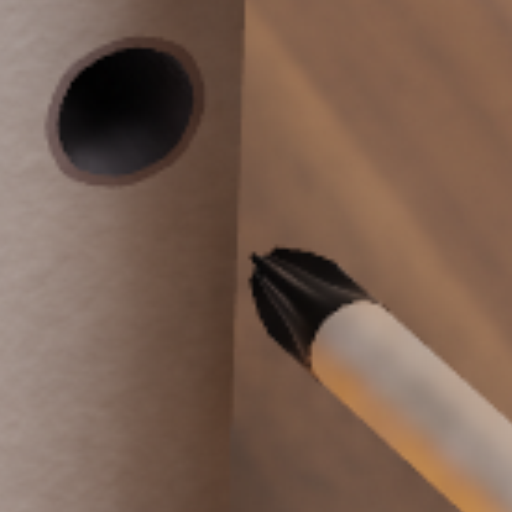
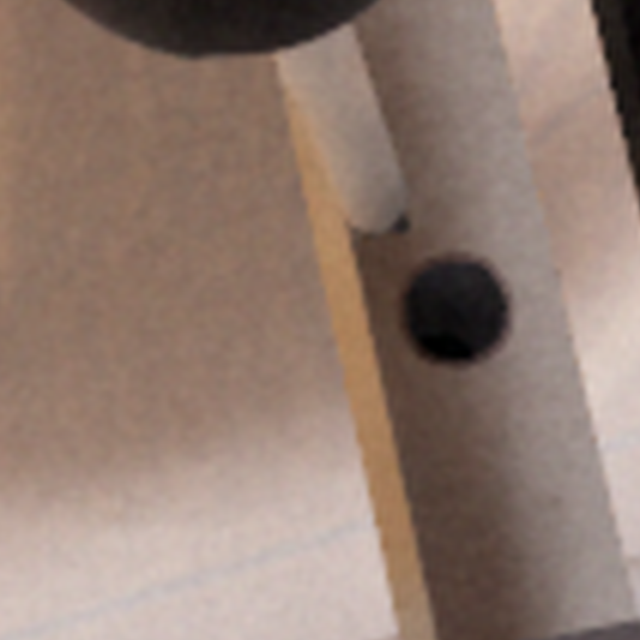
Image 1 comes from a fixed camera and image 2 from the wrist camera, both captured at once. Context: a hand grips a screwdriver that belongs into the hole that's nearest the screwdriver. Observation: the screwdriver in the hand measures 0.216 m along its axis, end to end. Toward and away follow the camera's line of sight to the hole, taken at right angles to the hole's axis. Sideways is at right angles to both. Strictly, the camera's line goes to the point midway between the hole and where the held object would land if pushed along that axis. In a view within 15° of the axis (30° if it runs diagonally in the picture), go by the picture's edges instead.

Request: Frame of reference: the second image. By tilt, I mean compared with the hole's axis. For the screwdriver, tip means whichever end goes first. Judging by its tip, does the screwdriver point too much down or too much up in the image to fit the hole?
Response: up
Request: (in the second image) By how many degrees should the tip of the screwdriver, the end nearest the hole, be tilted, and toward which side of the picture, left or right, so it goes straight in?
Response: 7° to the left
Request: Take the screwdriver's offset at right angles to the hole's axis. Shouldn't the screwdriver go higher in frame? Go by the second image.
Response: No
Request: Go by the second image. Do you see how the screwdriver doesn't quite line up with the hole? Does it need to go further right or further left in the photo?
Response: It needs to go further right.
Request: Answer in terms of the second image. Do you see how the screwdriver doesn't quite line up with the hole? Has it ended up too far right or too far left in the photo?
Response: It's ended up too far left.
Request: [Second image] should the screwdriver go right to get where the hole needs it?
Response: yes
